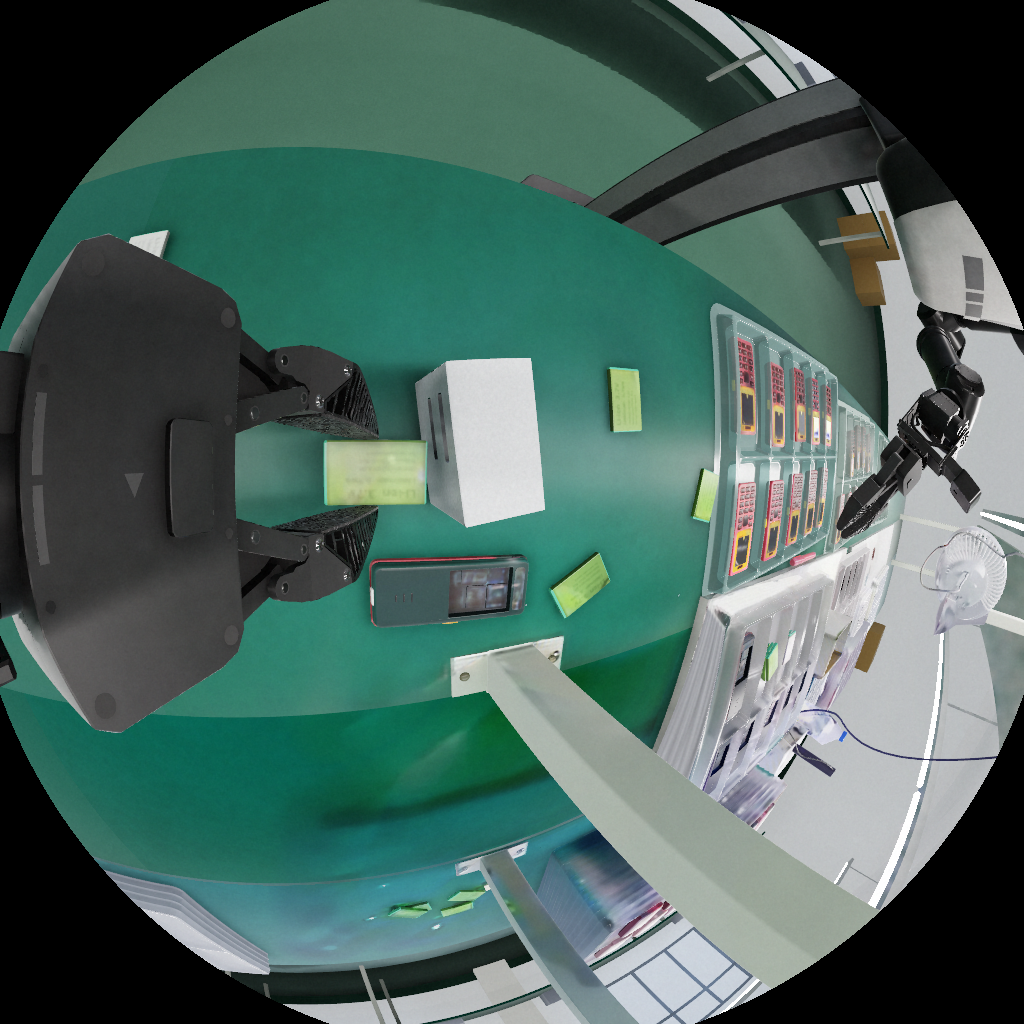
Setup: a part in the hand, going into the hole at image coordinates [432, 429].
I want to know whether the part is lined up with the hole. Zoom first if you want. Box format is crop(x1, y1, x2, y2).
crop(240, 360, 500, 620)
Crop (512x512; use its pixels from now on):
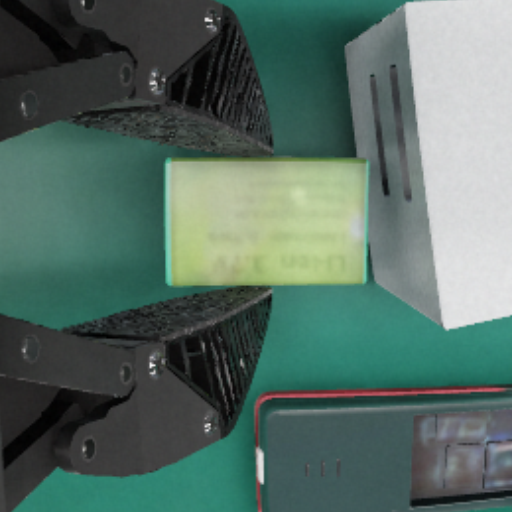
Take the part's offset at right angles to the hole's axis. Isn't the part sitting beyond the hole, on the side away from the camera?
No
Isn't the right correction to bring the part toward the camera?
No
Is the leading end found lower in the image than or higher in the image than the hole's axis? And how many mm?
Lower, 23.6 mm
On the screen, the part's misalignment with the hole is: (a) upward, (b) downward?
(b) downward
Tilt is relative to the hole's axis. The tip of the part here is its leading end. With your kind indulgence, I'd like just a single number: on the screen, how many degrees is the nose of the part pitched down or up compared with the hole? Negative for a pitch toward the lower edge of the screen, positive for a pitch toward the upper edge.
-10°
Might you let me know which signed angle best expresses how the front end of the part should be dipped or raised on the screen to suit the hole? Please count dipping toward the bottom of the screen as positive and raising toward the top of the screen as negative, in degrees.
-10°
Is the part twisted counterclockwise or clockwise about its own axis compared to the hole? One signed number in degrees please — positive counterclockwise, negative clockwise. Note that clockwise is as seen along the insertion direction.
0
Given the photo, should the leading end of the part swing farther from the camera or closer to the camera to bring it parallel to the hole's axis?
Farther
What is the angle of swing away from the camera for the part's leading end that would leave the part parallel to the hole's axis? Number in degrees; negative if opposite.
7
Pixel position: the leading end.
(367, 221)
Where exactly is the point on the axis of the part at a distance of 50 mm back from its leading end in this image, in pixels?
(187, 221)
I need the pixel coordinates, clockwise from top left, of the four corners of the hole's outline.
(369, 75), (375, 73), (390, 198), (383, 196)
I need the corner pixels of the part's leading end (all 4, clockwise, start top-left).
(367, 157), (369, 158), (367, 285), (365, 281)
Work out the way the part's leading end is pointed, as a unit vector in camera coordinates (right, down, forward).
[0.95, -0.01, 0.32]
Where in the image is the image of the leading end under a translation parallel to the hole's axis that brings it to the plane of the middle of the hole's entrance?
(401, 215)
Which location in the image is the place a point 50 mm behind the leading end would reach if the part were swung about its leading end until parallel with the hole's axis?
(188, 254)
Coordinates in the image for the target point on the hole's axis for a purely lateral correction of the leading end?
(346, 140)
